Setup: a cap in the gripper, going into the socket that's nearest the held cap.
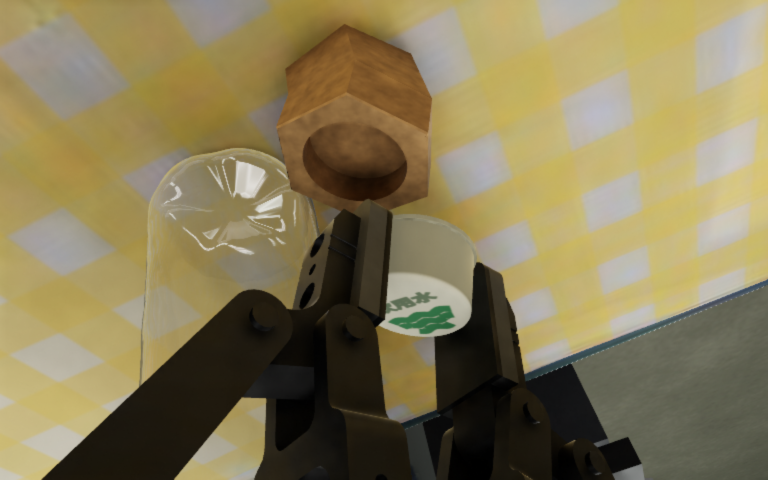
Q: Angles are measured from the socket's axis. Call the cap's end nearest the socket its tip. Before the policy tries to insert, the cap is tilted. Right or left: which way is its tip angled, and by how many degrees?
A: Right, 2 degrees
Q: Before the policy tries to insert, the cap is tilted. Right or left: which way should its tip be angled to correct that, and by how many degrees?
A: Left, 2 degrees
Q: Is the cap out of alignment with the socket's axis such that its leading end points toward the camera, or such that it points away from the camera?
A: toward
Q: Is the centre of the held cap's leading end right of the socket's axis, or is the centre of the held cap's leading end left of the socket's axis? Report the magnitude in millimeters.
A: right, 22 mm
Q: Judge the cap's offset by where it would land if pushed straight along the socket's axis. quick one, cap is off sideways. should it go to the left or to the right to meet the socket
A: to the left
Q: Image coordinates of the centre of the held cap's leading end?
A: (418, 250)
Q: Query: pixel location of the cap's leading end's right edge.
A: (475, 261)
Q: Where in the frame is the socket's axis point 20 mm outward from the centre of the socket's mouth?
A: (343, 211)
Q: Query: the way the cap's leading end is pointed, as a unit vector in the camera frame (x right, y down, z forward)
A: [0.16, -0.80, 0.58]
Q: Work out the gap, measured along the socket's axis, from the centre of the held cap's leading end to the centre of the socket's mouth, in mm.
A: 31 mm
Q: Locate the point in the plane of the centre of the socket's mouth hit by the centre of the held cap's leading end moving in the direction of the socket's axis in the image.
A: (427, 171)
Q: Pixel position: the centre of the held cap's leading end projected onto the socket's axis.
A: (337, 241)
